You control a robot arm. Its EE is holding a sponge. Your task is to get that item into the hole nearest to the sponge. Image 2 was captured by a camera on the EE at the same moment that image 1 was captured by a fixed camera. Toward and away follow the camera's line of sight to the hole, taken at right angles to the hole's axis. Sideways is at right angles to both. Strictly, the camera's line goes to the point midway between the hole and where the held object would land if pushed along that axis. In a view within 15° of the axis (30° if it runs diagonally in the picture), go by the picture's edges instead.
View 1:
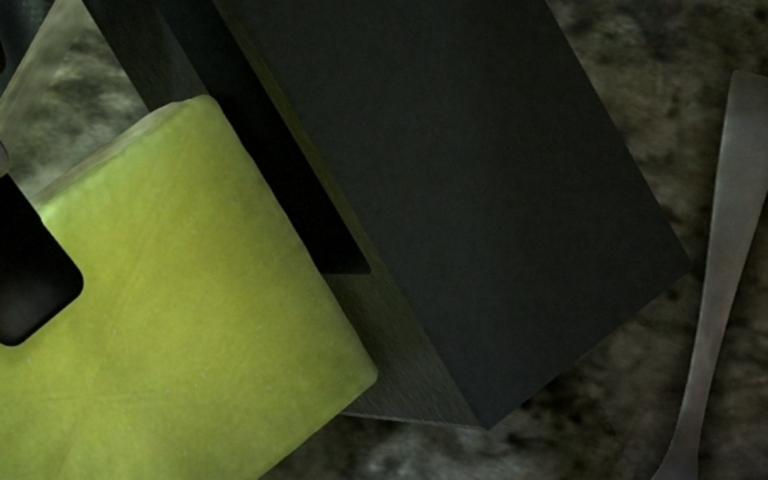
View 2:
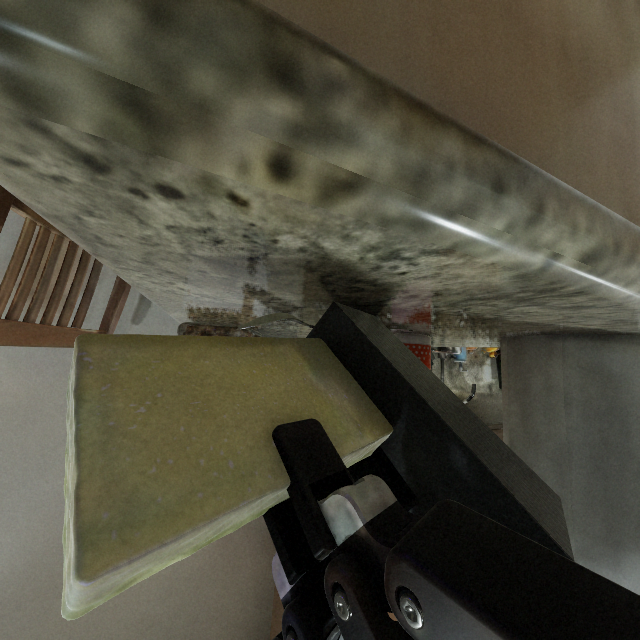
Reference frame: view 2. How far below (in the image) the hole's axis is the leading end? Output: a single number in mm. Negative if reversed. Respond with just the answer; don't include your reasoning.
-30.3
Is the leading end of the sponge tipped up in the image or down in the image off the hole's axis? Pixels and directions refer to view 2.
Up
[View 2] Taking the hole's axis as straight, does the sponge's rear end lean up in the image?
No
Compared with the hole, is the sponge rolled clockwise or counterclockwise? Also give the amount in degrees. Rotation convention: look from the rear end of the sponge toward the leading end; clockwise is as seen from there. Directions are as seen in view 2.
Counterclockwise, 1°
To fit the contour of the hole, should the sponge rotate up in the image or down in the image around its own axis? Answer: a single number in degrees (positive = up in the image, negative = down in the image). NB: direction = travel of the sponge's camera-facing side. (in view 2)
-1
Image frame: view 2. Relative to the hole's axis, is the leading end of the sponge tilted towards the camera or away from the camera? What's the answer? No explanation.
Towards
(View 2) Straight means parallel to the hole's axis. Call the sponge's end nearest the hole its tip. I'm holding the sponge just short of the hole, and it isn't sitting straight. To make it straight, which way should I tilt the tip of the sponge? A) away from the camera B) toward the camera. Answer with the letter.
A
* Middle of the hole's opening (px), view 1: x=253, y=120
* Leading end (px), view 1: x=276, y=237
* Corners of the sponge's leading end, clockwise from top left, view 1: x=165, y=102, x=216, y=88, x=387, y=372, x=332, y=377
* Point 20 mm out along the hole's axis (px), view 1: x=174, y=175
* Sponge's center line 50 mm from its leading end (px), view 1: x=93, y=376
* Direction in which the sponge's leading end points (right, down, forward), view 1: [0.69, -0.54, 0.48]
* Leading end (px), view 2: x=344, y=390
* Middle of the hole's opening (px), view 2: x=355, y=446
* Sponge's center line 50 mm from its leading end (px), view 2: x=274, y=404
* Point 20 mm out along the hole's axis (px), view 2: x=334, y=455
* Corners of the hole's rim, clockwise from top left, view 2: x=333, y=380, x=420, y=502, x=383, y=529, x=309, y=407
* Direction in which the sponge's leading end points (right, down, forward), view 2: [0.69, 0.07, 0.72]
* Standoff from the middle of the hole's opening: 2.2 mm
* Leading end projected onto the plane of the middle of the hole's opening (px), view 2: x=346, y=390
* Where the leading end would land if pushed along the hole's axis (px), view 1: x=284, y=231
